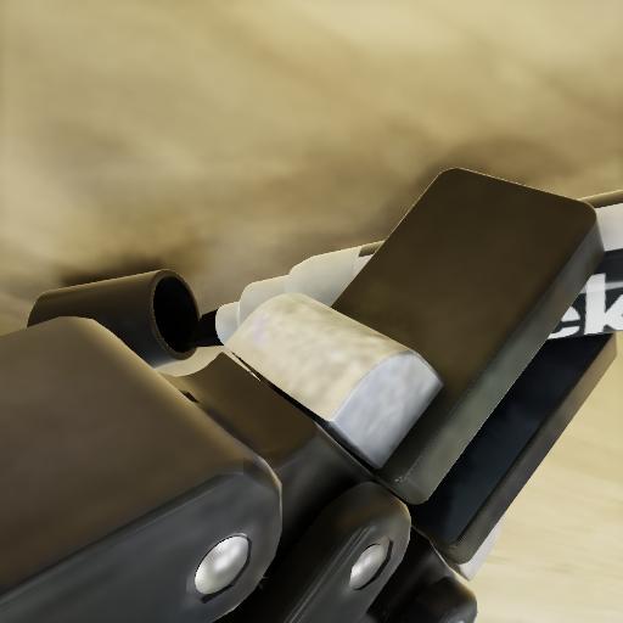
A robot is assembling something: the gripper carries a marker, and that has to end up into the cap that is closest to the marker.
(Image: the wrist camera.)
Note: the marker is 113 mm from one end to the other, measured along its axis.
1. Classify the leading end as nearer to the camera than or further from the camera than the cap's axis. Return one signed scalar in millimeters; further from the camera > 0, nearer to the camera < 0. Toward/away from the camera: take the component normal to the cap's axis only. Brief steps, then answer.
Leading end at (190, 337), cap at (176, 314)
Gap along the axis ≈ 2.8 mm
Pushed straight in, it lands at (176, 340)
Its miss has a component of 6.9 px nearer to the camera
Scale that way ≈ 3.23 px/mm
Offset = 6.9 / 3.23 = 2.1 mm
So: -2.1

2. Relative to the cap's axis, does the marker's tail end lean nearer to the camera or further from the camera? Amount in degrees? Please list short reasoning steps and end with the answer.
Leading end at (190, 337)
50 mm back along its center line: (505, 286)
If it were straight, that would be at (504, 266)
The difference has a component of 1.7 px nearer to the camera
At about 0.58 px/mm, that's 1.7 / 0.58 = 2.9 mm
Its tail end leans asin(2.9 / 50) = 3° that way, so its leading end points further from the camera
So: nearer, 3 degrees

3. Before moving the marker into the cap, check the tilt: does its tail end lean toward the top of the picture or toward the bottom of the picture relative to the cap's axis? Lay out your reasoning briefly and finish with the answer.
Leading end at (190, 337)
50 mm back along its center line: (505, 286)
If it were straight, that would be at (504, 266)
The difference has a component of 18.9 px toward the bottom of the picture
At about 7.44 px/mm, that's 18.9 / 7.44 = 2.5 mm
Its tail end leans asin(2.5 / 50) = 3° that way, so its leading end points toward the top of the picture
So: down
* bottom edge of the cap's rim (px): (185, 352)
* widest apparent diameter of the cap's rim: 78 px
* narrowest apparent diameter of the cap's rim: 41 px
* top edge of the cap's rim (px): (167, 275)
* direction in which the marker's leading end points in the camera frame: [-0.91, 0.15, 0.40]
